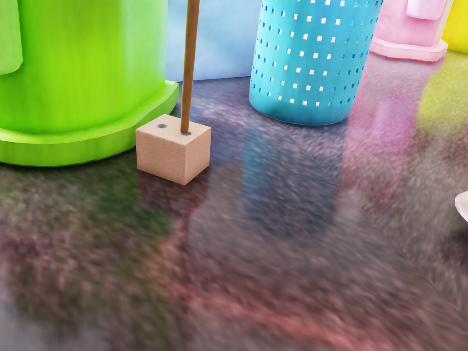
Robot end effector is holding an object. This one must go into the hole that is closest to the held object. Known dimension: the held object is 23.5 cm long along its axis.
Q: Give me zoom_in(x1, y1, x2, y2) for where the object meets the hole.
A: zoom_in(120, 60, 220, 160)
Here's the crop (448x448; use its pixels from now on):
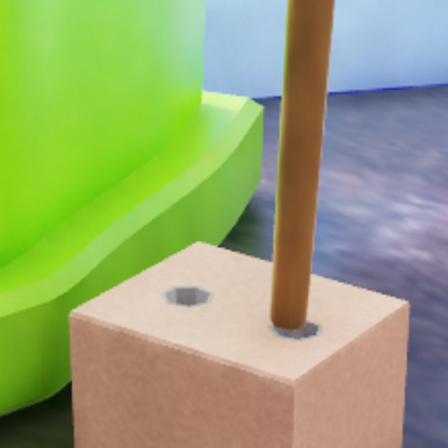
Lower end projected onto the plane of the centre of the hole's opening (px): [288, 324]
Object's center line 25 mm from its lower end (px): [303, 123]
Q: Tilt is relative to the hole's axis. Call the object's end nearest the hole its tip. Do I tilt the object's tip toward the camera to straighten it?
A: Yes.
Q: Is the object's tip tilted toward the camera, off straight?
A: No.
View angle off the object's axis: 63°
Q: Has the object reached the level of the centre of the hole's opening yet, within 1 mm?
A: Yes
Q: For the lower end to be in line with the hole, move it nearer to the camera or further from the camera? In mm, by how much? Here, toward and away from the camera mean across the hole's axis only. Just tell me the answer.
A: Nearer, 1.3 mm
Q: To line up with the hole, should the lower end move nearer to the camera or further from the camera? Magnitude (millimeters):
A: Nearer, 1.3 mm
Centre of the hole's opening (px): [296, 329]
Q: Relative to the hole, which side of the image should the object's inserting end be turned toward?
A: Right
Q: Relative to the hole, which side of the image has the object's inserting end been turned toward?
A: Left
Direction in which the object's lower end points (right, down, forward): [-0.13, 0.84, 0.53]
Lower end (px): [288, 321]
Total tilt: 3°
